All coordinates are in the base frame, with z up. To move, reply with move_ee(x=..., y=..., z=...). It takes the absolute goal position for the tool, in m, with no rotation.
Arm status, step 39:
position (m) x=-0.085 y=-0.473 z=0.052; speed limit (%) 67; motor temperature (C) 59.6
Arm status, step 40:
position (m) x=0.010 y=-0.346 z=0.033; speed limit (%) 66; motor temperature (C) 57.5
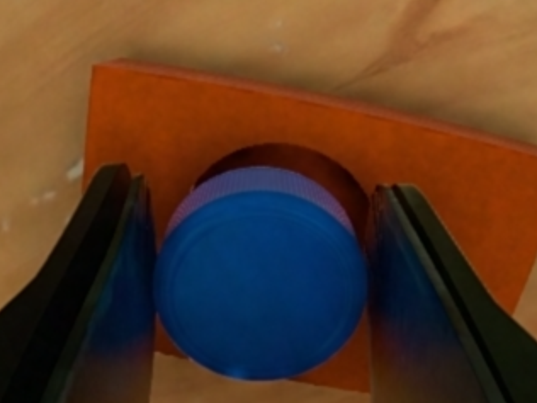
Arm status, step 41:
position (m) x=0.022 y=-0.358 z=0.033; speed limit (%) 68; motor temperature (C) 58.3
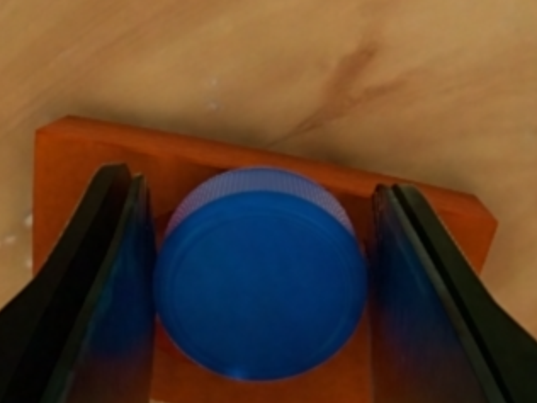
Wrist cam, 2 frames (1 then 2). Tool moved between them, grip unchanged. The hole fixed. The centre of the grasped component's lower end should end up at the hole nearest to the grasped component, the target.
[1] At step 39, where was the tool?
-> x=-0.085 y=-0.473 z=0.052
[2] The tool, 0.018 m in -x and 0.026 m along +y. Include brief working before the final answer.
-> Now at x=0.022 y=-0.358 z=0.033
Move by x=-0.018 y=0.026 z=0.000
x: 0.022 - 0.018 = 0.004
y: -0.358 + 0.026 = -0.332
z: 0.033 + 0.000 = 0.033
=> move_ee(x=0.004, y=-0.332, z=0.033)
